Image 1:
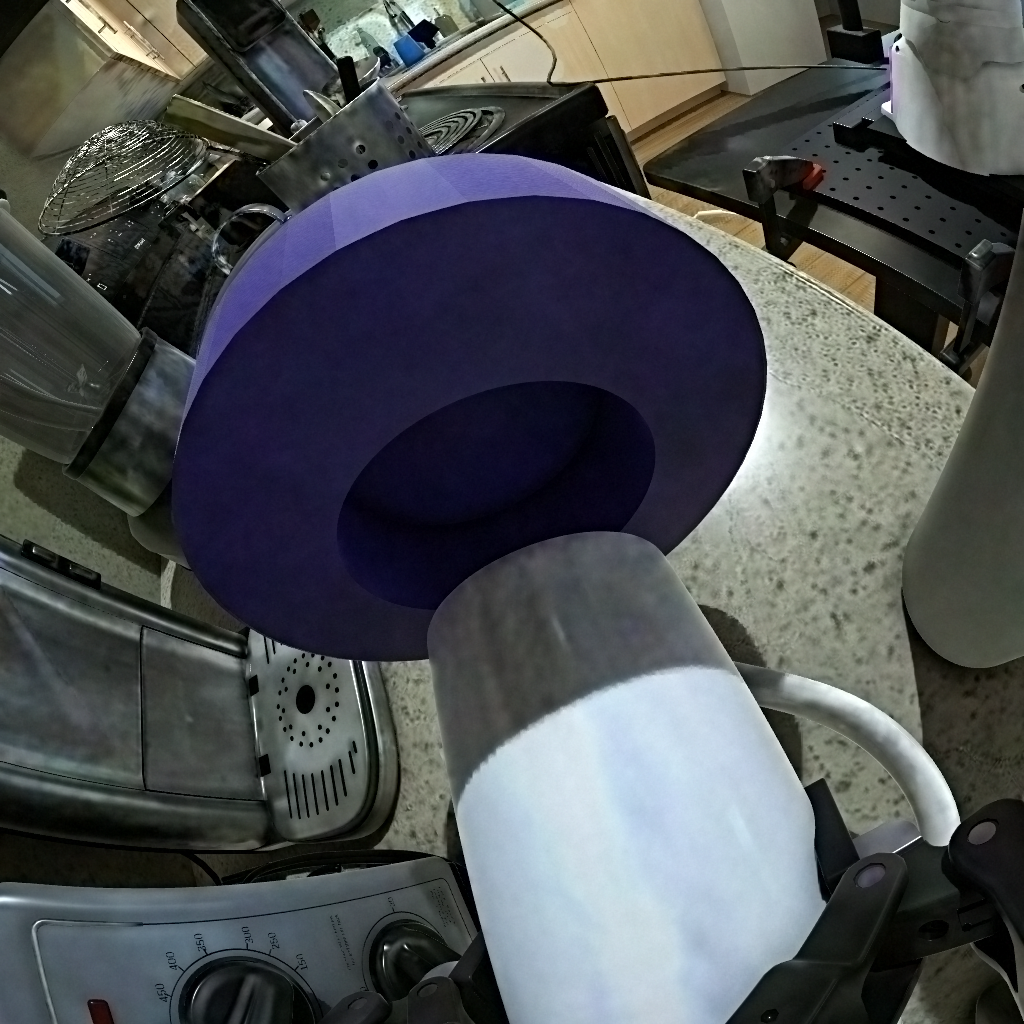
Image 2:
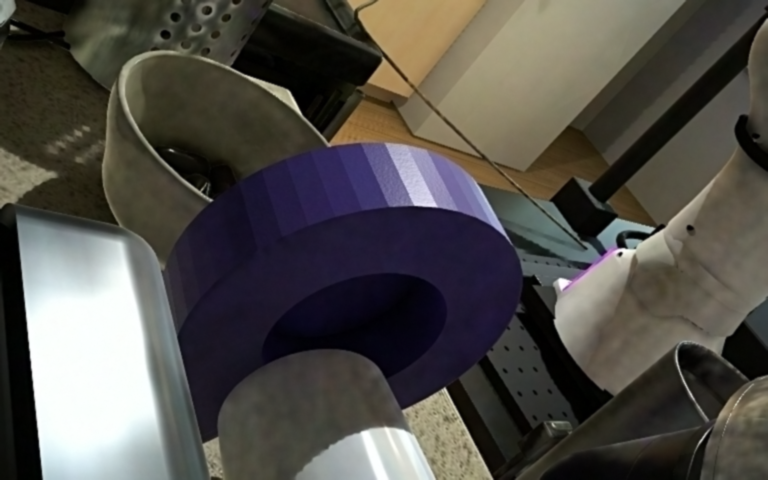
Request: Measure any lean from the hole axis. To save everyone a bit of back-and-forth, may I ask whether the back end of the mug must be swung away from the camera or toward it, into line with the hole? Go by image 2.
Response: Away
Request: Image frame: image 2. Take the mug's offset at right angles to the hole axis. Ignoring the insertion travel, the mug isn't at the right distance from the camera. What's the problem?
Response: It's too far from the camera.
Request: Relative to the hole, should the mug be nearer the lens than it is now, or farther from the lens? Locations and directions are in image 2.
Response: Nearer
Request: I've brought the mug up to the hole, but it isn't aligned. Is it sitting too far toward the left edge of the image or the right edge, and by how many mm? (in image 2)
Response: The left edge, 30 mm
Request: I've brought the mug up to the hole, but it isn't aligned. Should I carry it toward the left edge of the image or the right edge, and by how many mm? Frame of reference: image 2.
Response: The right edge, 30 mm
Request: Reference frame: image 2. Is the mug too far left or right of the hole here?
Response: left
